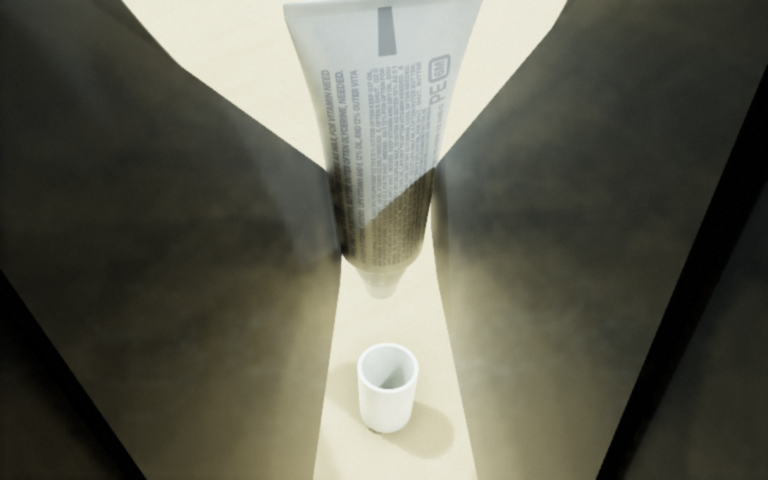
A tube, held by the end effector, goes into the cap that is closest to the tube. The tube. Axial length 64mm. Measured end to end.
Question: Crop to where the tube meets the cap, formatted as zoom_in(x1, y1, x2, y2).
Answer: zoom_in(230, 90, 610, 470)
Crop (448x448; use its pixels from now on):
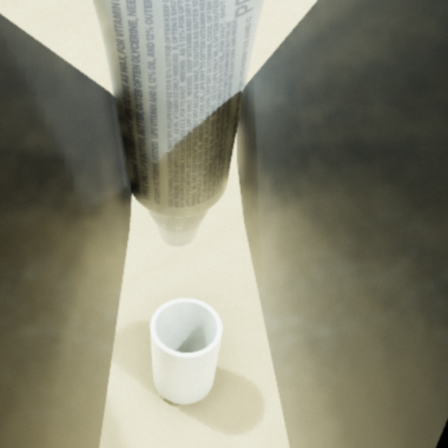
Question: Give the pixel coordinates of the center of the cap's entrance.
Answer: (186, 326)
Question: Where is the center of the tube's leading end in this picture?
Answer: (177, 231)
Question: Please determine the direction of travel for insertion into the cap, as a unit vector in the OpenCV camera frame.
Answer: [-0.04, 0.76, 0.65]
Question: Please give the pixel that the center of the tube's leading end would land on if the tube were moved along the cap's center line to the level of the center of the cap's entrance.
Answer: (172, 337)
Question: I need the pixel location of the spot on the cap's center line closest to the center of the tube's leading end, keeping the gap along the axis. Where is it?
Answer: (193, 220)
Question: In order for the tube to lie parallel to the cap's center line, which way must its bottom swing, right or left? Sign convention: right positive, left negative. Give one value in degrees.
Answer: -1
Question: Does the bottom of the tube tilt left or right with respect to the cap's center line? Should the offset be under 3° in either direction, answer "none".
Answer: none
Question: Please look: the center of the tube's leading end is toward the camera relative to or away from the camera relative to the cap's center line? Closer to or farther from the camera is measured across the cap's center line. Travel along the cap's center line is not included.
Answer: toward
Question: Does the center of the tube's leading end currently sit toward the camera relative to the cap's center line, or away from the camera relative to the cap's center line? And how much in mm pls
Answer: 3 mm toward
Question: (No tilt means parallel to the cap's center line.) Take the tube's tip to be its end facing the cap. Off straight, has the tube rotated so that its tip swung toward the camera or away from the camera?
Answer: Away from the camera
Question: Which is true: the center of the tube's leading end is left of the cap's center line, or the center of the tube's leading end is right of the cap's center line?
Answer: left
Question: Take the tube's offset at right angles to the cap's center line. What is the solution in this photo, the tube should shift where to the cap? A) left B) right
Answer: B
